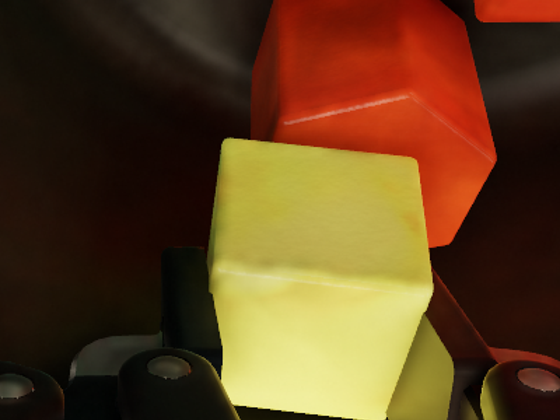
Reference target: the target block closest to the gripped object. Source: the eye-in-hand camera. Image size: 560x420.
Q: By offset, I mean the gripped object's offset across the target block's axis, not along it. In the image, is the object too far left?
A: Yes

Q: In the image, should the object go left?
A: No

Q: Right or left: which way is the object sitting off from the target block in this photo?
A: left
